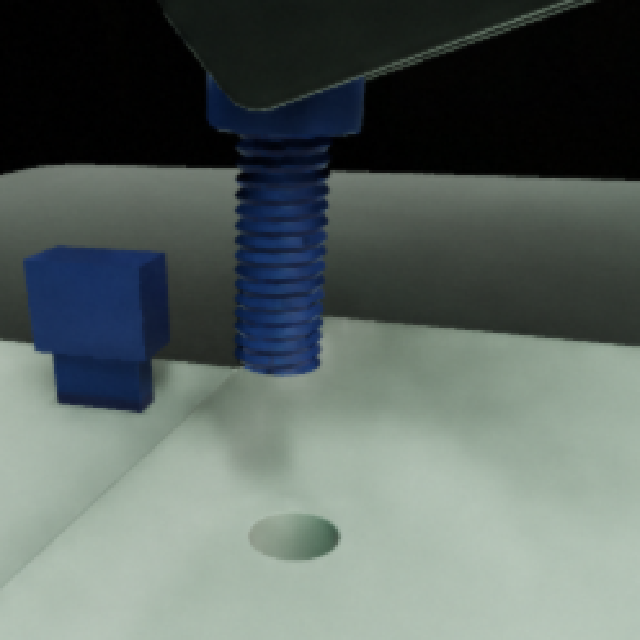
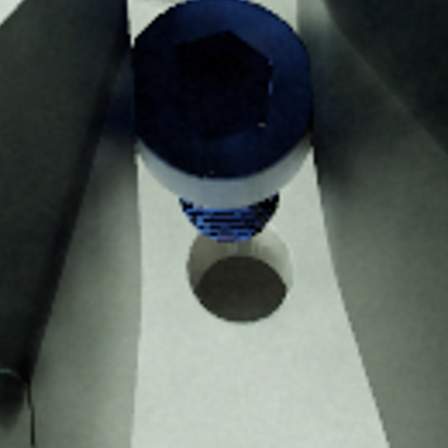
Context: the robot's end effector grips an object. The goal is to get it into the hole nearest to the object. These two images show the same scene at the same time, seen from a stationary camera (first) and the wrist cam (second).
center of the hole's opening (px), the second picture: x=240, y=268
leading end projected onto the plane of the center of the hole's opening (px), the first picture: x=276, y=536
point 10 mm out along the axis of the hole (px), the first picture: x=295, y=444
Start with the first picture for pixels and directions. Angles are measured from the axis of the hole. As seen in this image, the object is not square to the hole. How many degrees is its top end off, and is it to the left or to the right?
1.6 degrees, to the right
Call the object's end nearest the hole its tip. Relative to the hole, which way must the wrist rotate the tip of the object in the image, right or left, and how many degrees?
Right, 1.6 degrees
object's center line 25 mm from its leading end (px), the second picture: x=219, y=96
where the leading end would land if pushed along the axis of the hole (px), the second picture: x=232, y=249
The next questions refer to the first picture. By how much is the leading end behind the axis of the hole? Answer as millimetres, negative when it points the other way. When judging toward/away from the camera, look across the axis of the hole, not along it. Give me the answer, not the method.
-0.5
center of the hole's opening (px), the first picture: x=293, y=534
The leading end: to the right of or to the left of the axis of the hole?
left
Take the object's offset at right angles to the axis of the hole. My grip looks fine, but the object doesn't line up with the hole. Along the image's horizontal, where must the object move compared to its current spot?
To the right of it.
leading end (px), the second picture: x=228, y=190
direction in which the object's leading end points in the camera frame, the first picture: [-0.03, 0.91, 0.41]
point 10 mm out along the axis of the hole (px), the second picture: x=238, y=240
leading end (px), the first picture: x=277, y=360
